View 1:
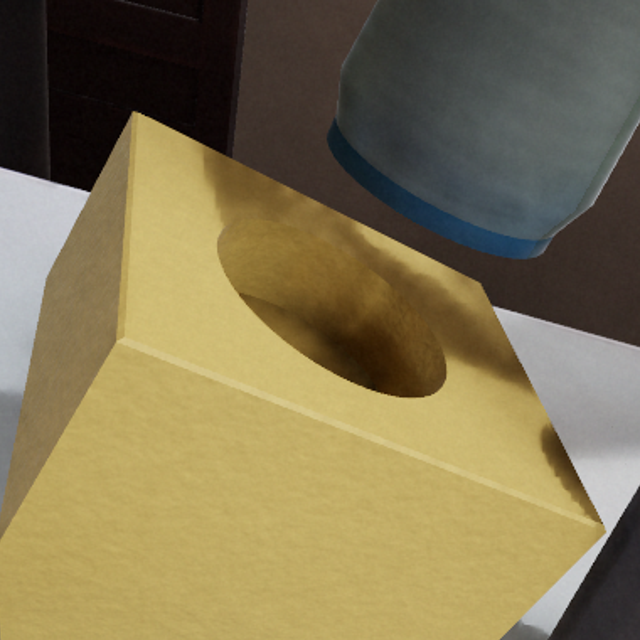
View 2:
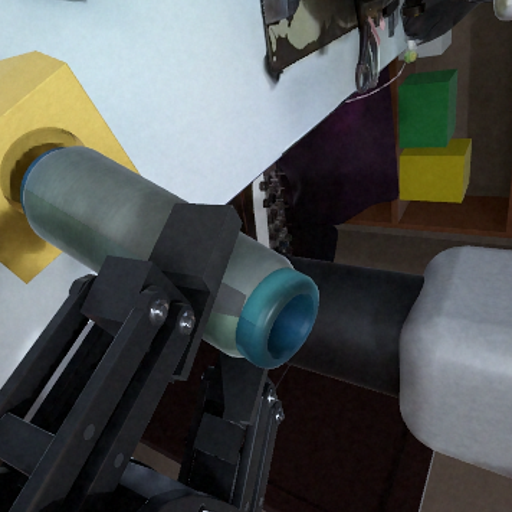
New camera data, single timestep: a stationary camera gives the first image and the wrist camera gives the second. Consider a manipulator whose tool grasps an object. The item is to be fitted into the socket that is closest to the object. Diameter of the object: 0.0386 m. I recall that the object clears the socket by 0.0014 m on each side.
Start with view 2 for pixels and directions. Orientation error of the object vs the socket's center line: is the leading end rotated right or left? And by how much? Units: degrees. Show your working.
Leading end at (62, 190)
50 mm back along its center line: (137, 235)
If it were straight, that would be at (123, 249)
The difference has a component of 15.9 px right
At about 2.98 px/mm, that's 15.9 / 2.98 = 5.3 mm
Its tail end leans asin(5.3 / 50) = 6° that way, so its leading end points left
Answer: left, 6°
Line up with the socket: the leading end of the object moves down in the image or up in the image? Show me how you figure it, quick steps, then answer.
Leading end at (62, 190), socket at (47, 174)
Gap along the axis ≈ 24.8 mm
Pushed straight in, it lands at (41, 169)
Its miss has a component of 5.7 px up in the image
Scale that way ≈ 2.17 px/mm
Offset = 5.7 / 2.17 = 2.6 mm
Answer: down
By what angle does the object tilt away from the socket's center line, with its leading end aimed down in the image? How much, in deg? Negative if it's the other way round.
4
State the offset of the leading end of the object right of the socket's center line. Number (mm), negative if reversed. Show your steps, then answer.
Leading end at (62, 190), socket at (47, 174)
Gap along the axis ≈ 24.8 mm
Pushed straight in, it lands at (41, 169)
Its miss has a component of 5.9 px left
Scale that way ≈ 2.28 px/mm
Offset = 5.9 / 2.28 = 2.6 mm
Answer: -2.6
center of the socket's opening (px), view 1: (336, 303)
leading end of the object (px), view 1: (438, 186)
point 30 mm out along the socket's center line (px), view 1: (448, 142)
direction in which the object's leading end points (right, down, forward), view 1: [-0.42, 0.77, 0.47]
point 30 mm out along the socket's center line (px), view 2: (75, 200)
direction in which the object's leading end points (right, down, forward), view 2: [-0.62, -0.34, 0.70]
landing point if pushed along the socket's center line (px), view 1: (344, 318)
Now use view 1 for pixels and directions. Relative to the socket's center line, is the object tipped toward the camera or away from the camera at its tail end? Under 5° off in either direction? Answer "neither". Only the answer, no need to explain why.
neither
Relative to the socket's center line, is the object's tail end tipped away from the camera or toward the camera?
toward
